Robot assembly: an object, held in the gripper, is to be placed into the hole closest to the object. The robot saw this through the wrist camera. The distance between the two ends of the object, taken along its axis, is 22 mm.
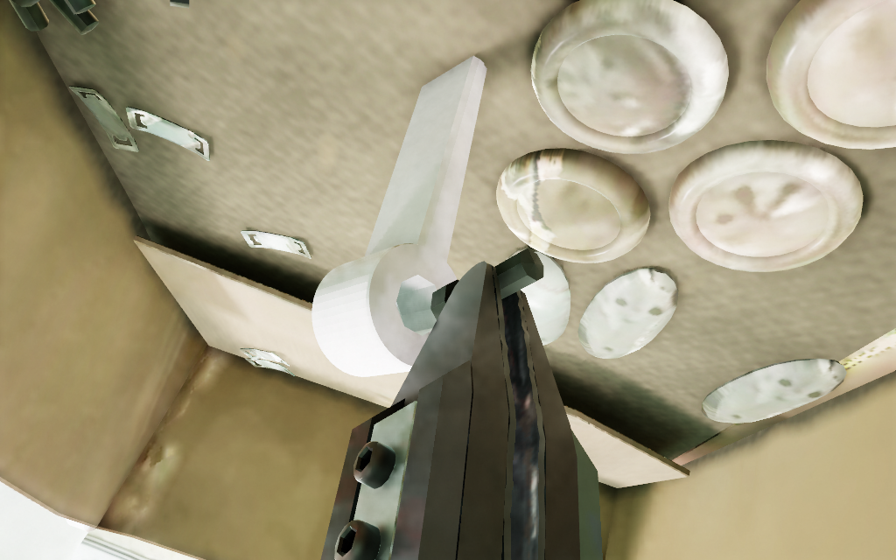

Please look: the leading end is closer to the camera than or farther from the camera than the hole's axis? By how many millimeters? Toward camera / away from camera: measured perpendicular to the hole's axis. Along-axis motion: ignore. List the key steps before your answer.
Leading end at [448, 309], hole at [420, 305]
Gap along the axis ≈ 7.0 mm
Pushed straight in, it lands at [424, 315]
Its miss has a component of 2.1 px farther from the camera
Scale that way ≈ 3.81 px/mm
Offset = 2.1 / 3.81 = 0.6 mm
So: Farther, 0.6 mm
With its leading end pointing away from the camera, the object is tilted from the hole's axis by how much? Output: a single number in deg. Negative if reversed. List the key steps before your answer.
If it were straight, the object would be seen about 44° from end-on
It's seen about 47° from end-on
Its back end leans 47 - 44 = 3° farther from the camera, so its leading end points closer to the camera
So: -3
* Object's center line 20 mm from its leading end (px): [525, 267]
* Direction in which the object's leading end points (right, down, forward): [-0.65, 0.38, 0.66]
